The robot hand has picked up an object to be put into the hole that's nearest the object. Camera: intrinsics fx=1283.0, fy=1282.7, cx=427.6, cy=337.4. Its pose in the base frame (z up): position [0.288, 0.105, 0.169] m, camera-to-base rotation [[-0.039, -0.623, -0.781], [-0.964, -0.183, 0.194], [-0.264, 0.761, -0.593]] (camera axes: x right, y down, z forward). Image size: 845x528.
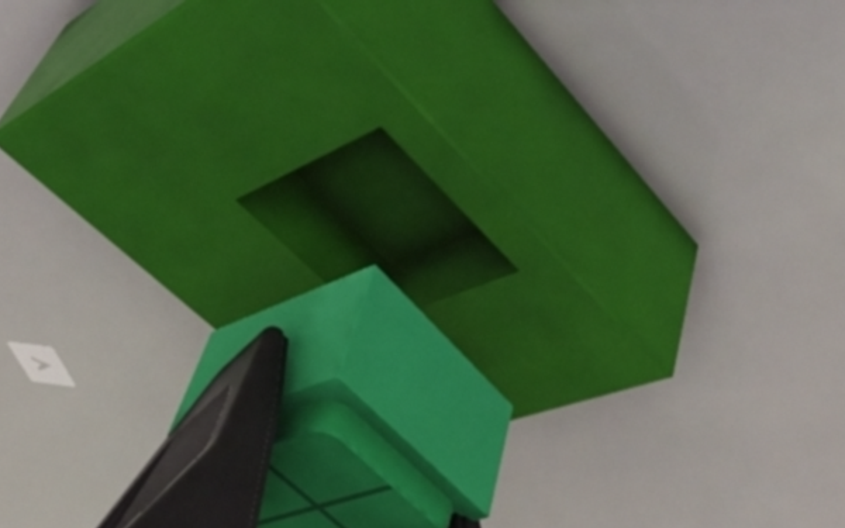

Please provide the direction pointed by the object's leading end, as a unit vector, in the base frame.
[-0.04, 0.06, -1.00]

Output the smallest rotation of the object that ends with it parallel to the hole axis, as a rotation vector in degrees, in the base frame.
[-3, -2, 0]

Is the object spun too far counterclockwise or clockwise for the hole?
Clockwise

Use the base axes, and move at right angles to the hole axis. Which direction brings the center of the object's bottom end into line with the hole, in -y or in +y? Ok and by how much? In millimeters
+y, 8.7 mm

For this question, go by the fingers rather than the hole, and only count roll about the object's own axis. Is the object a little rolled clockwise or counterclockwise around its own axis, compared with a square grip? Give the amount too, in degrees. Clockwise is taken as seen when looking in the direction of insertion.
Clockwise, 9 degrees

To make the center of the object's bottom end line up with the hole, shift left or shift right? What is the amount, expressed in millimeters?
Left, 5.5 mm

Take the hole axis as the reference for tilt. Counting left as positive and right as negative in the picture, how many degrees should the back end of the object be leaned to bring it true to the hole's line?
2°

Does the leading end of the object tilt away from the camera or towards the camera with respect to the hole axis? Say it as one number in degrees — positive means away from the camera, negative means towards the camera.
3

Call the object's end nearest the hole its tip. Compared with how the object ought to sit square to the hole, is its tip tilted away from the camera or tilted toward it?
Away from the camera

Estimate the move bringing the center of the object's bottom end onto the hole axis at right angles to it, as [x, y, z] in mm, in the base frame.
[-9.1, 8.7, 0.0]

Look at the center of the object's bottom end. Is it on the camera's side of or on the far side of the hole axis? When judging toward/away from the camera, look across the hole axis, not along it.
Camera's side

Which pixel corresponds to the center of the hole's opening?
x=375, y=235

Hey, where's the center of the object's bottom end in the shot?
x=361, y=368

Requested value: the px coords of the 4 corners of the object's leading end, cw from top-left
x=210, y=331, x=375, y=263, x=514, y=406, x=350, y=455

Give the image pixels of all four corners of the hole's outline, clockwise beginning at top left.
x=235, y=199, x=380, y=126, x=519, y=271, x=371, y=325

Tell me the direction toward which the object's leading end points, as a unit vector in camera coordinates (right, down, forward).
[0.21, -0.74, 0.64]

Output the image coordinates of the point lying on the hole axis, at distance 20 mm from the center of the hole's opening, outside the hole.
x=338, y=326

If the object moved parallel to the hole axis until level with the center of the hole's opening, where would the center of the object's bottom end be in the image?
x=423, y=205
